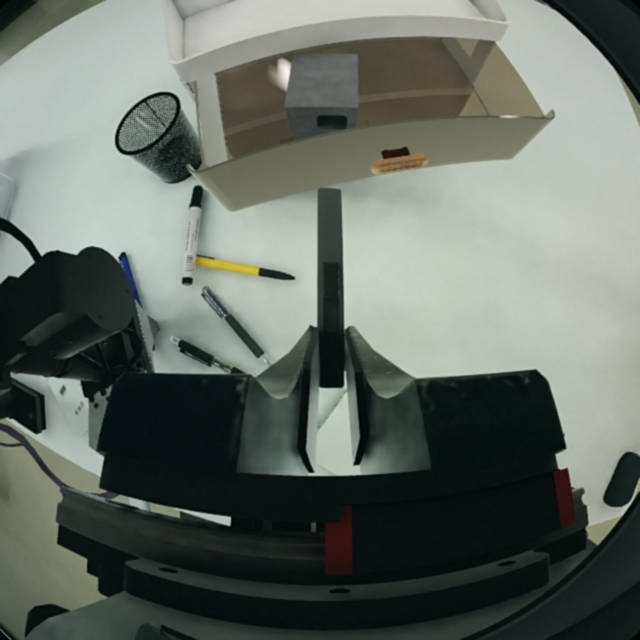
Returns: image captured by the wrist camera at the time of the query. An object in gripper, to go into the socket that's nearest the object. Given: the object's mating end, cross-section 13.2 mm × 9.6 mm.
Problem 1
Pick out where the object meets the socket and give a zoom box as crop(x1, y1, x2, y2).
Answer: crop(230, 10, 490, 270)
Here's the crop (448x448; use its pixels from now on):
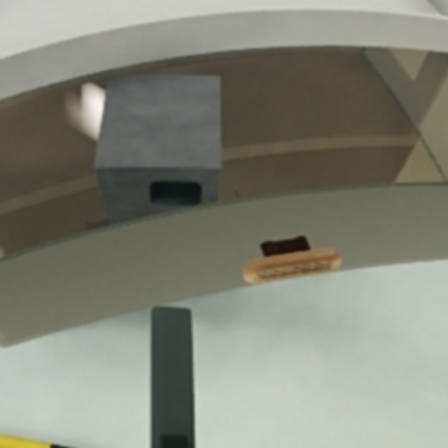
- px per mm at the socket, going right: 3.0
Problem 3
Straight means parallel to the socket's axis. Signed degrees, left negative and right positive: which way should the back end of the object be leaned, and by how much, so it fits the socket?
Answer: -3°
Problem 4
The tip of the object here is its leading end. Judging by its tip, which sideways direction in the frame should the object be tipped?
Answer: Right
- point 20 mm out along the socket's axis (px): (173, 240)
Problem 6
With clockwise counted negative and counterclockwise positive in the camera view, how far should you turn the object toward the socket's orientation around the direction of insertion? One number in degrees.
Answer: +7°
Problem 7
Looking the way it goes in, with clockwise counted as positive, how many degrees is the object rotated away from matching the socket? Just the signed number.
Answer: +7
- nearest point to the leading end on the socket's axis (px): (170, 298)
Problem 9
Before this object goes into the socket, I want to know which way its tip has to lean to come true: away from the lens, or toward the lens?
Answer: Toward the lens
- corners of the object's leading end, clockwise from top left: (151, 303), (192, 305), (188, 319), (149, 317)
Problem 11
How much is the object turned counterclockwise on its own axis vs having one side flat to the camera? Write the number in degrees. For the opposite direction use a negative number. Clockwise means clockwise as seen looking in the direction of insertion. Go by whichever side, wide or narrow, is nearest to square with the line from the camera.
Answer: -5
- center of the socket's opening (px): (175, 193)
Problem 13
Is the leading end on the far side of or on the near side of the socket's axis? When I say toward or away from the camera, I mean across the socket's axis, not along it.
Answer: far side
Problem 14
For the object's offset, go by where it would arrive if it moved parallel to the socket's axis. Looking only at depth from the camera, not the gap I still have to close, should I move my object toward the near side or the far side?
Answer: Toward the near side.
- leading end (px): (170, 311)
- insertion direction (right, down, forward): [0.05, -1.00, 0.03]
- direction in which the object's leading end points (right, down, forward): [0.00, -0.99, 0.11]
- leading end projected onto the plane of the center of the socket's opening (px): (175, 209)
